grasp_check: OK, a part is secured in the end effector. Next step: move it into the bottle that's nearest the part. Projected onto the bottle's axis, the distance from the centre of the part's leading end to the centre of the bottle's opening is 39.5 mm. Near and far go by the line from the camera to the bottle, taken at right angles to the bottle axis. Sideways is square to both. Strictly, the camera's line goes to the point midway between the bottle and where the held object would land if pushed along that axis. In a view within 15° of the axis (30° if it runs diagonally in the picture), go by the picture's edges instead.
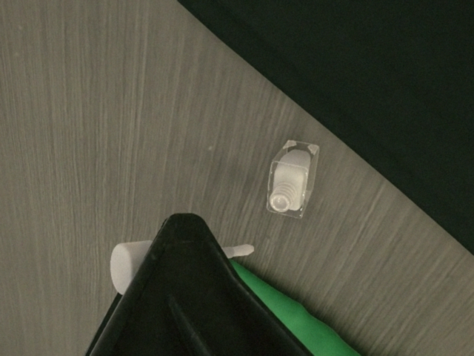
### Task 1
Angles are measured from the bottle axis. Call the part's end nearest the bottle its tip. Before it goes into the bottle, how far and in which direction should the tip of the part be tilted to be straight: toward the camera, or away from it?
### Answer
10° toward the camera

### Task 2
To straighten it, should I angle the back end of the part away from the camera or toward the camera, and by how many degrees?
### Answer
Away from the camera, 10 degrees

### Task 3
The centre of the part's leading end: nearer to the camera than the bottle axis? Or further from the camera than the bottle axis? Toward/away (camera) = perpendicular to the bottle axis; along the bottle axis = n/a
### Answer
nearer

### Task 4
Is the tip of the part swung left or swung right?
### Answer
It's swung right.

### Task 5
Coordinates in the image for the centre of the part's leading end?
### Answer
[252, 248]

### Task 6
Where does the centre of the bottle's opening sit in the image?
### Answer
[279, 203]

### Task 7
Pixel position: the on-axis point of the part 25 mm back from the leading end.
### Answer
[203, 256]

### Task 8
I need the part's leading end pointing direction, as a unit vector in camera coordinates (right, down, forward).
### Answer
[0.75, 0.01, 0.67]

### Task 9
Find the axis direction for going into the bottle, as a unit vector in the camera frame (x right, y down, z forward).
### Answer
[0.38, -0.45, 0.81]

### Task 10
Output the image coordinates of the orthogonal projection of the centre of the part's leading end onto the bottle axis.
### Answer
[252, 252]

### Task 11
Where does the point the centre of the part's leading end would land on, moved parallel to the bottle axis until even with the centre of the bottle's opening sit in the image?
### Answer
[279, 200]
